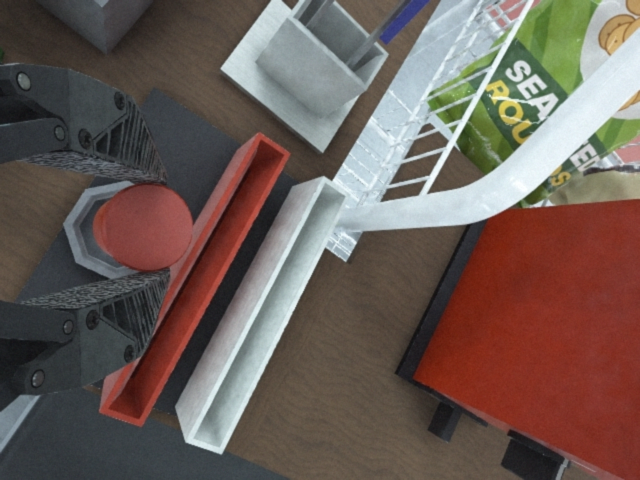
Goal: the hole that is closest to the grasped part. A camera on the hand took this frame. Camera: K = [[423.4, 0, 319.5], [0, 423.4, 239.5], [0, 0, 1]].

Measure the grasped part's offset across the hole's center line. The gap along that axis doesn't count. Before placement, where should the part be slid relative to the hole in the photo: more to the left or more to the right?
It should be slid more to the left.
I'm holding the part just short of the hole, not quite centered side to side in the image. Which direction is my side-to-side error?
Rightward.
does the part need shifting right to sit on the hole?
no
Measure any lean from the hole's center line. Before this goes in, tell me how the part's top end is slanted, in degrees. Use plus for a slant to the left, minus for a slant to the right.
-17°
